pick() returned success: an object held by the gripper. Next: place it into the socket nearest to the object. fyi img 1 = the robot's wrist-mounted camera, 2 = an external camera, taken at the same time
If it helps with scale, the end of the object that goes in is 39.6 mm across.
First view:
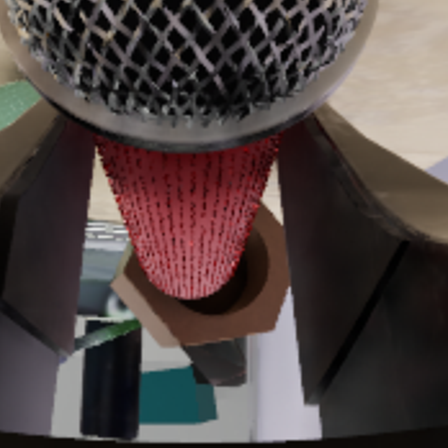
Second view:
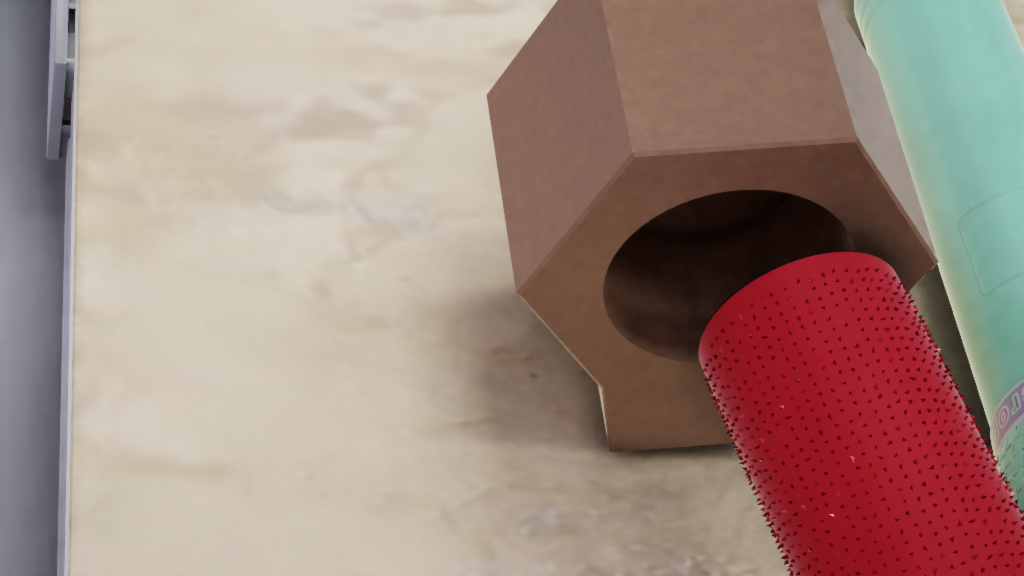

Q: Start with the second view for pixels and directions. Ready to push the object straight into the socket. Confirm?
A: Not yet. Tilt the object's rear end 10° left and 7° towards the camera, pivoting on its leading end. Move the object 10 mm left and 7 mm towards the camera. Then push it straight in.
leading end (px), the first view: (189, 252)
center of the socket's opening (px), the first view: (215, 261)
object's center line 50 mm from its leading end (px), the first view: (188, 225)
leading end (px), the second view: (797, 317)
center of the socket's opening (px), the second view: (729, 279)
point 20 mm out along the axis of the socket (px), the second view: (749, 366)
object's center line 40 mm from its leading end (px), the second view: (885, 502)
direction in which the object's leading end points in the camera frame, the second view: [-0.30, -0.76, 0.58]
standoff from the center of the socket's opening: 6 mm
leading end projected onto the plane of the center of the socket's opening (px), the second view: (790, 292)
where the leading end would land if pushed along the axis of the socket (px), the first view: (185, 254)
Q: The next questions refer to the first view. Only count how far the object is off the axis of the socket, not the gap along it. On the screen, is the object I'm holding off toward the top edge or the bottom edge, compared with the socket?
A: top
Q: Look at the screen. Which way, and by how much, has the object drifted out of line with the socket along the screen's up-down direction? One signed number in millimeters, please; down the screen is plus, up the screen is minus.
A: -3 mm
